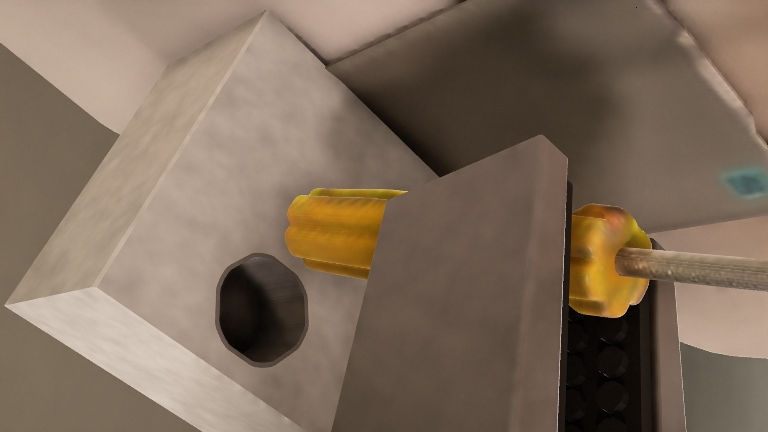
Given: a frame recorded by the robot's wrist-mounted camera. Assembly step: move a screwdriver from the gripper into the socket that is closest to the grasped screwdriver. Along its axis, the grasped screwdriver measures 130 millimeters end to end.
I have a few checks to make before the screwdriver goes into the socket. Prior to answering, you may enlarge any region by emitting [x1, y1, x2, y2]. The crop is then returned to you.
[120, 2, 550, 432]
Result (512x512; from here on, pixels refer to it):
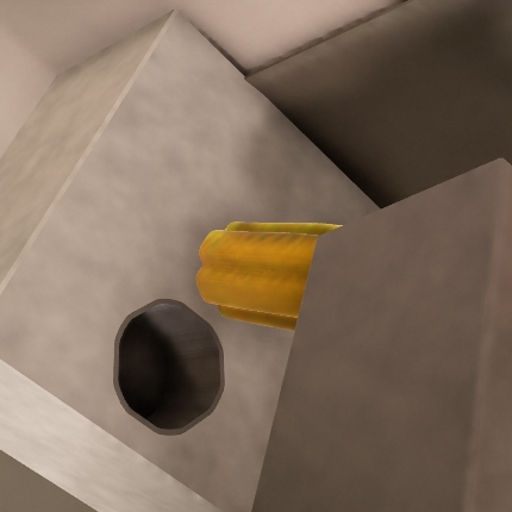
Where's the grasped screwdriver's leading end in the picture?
(229, 268)
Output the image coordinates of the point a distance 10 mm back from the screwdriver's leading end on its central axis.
(275, 272)
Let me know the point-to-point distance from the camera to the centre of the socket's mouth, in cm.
15.3 cm
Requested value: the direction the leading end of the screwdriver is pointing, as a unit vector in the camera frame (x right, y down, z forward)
[-0.61, -0.04, 0.79]
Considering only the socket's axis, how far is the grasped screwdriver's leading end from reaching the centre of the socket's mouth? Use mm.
19.3 mm
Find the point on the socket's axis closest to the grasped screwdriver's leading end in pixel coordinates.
(255, 353)
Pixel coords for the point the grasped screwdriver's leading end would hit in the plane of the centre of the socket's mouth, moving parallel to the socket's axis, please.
(147, 286)
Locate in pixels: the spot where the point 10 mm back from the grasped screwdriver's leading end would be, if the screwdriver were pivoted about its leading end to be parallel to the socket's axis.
(279, 256)
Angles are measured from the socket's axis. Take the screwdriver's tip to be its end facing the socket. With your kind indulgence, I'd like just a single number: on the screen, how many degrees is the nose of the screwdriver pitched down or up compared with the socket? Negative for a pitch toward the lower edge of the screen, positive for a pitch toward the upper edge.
+10°
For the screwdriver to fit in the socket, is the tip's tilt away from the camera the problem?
Yes
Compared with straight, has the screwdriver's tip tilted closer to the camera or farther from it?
Farther from the camera.
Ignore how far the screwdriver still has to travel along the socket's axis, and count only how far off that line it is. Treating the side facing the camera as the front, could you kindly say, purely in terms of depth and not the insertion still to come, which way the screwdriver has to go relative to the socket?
Toward the back
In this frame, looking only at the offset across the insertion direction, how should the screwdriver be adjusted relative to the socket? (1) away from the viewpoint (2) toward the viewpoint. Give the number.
1
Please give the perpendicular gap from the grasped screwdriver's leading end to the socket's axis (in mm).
11.5 mm
